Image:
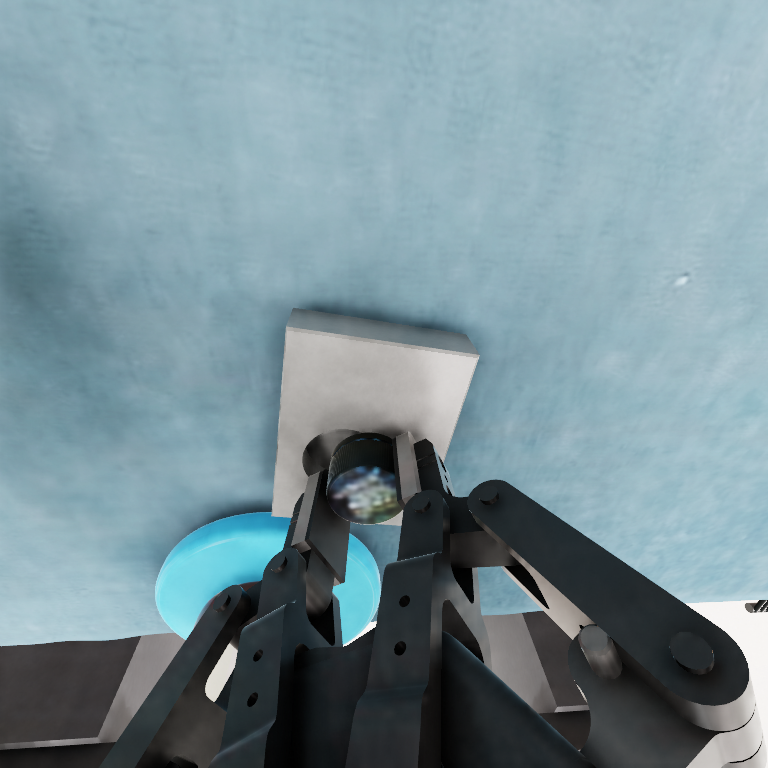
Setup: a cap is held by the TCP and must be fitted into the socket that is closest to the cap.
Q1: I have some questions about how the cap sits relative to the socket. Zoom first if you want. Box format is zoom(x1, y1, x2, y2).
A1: zoom(270, 320, 500, 550)
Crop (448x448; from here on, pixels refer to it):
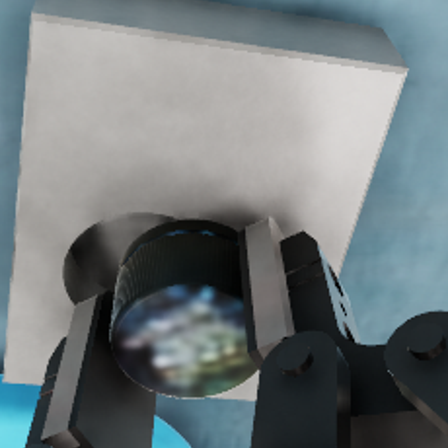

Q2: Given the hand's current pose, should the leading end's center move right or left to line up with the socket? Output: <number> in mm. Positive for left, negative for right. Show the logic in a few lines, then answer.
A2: Leading end at (192, 277), socket at (144, 277)
Gap along the axis ≈ 0.5 mm
Pushed straight in, it lands at (192, 275)
Its miss has a component of 47.8 px right
Scale that way ≈ 4.91 px/mm
Offset = 47.8 / 4.91 = 9.7 mm
Answer: 9.7
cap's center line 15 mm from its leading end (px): (194, 330)
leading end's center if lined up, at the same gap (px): (144, 279)
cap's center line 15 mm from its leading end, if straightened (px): (195, 330)
